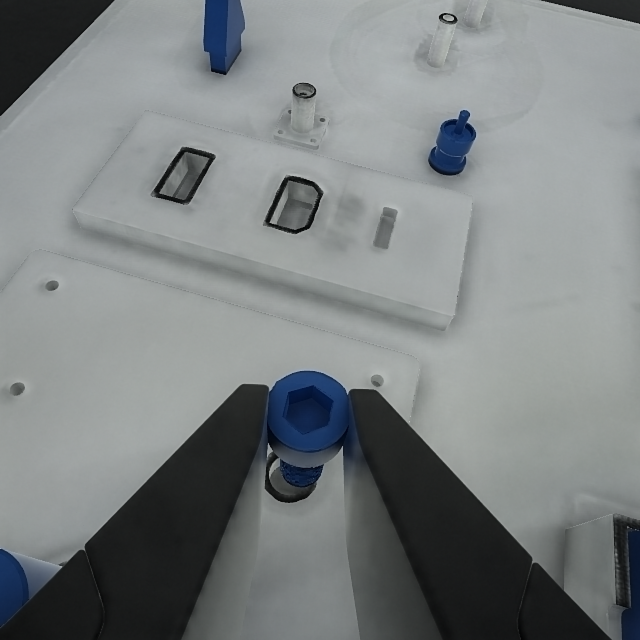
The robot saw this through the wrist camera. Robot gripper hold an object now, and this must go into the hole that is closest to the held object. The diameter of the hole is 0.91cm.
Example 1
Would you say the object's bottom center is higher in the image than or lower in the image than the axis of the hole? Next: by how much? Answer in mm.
4 mm lower

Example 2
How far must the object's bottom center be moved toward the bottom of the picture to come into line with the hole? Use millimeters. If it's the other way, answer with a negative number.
-4

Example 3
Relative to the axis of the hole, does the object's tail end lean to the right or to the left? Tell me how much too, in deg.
1° left

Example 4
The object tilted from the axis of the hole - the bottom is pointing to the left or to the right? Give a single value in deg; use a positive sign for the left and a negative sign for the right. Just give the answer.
-1

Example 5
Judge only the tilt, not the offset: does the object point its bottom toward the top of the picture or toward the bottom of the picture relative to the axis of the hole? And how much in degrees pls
1° down
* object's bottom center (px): (301, 466)
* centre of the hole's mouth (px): (289, 474)
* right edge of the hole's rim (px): (309, 474)
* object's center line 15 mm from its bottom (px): (304, 439)
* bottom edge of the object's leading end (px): (301, 488)
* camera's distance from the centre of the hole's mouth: 12.1 cm
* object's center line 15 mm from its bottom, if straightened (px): (306, 441)
